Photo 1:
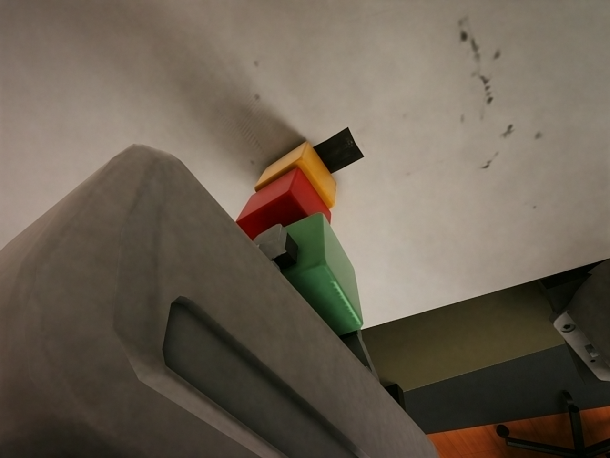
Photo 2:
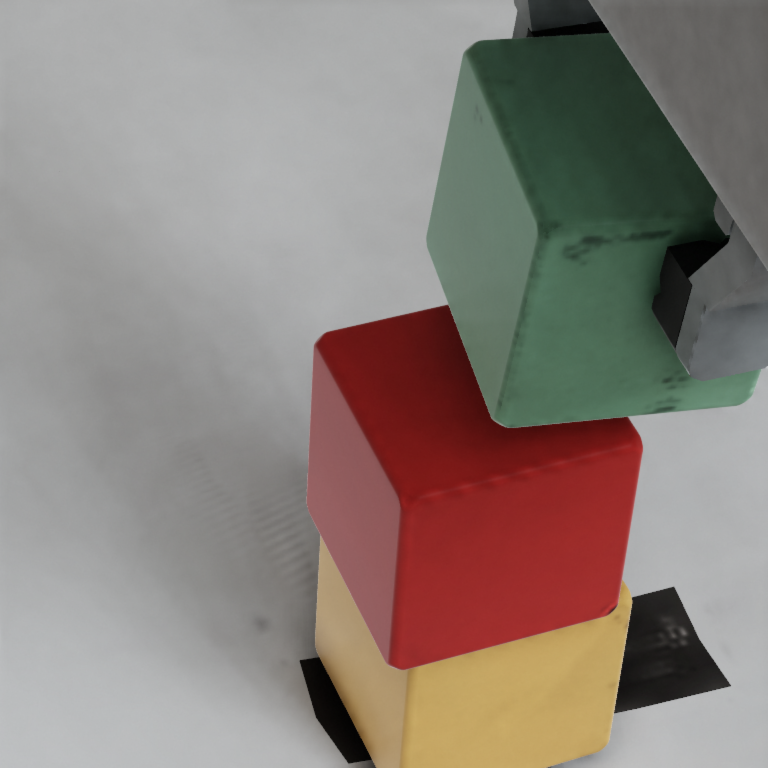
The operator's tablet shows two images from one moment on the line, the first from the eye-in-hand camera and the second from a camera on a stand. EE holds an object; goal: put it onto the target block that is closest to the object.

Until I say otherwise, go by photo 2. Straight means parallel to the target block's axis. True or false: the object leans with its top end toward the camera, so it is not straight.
True

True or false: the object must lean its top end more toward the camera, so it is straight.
False

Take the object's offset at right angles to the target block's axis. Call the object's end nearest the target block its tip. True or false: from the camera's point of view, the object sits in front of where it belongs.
True

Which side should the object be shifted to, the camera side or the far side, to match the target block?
The far side, 2 mm.

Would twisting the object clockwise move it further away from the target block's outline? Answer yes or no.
Yes

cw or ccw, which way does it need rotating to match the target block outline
ccw

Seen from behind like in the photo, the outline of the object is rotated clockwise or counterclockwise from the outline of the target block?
clockwise

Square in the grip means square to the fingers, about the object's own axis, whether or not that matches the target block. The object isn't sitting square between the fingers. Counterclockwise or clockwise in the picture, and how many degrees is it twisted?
Clockwise, 7°

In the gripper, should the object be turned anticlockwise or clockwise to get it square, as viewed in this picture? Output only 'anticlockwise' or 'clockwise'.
anticlockwise

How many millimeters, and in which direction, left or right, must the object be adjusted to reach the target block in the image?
18 mm, left

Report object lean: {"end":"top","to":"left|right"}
{"end":"top","to":"right"}

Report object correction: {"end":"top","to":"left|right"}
{"end":"top","to":"left"}

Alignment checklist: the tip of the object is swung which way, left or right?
left
